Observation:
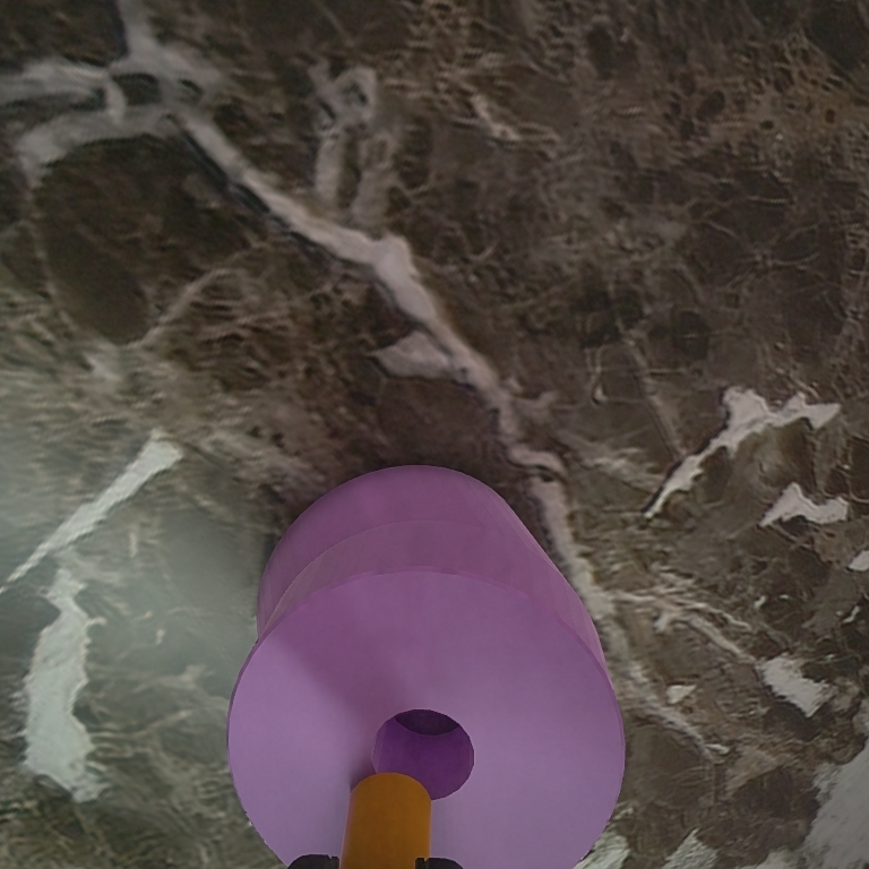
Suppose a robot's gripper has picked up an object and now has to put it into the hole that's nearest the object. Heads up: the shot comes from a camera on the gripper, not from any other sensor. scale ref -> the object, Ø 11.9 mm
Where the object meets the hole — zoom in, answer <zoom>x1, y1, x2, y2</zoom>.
<zoom>240, 579, 530, 869</zoom>
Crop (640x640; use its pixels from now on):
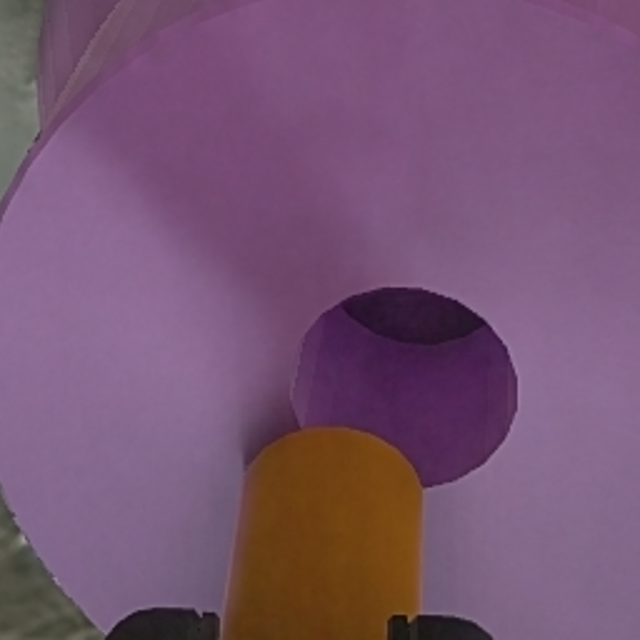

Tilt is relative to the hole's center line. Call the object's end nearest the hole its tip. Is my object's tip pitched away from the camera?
No.

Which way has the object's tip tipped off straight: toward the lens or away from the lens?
Toward the lens, by 5°.

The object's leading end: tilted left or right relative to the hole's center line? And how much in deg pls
Left, 3°

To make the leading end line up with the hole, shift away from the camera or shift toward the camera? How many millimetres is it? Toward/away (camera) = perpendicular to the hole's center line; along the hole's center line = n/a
Toward, 7.5 mm

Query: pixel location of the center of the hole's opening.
(403, 389)

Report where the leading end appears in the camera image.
(332, 487)

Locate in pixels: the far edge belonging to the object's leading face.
(322, 559)

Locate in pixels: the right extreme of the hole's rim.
(517, 407)

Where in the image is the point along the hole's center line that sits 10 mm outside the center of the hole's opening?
(391, 491)

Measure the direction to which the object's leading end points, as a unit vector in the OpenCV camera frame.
[0.01, -0.32, 0.95]

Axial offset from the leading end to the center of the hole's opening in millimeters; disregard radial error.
0.7 mm

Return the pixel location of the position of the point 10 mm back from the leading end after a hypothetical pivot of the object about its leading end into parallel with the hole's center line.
(314, 597)

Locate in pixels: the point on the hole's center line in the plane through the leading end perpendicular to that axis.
(402, 396)

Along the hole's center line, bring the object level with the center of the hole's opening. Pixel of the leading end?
(334, 480)
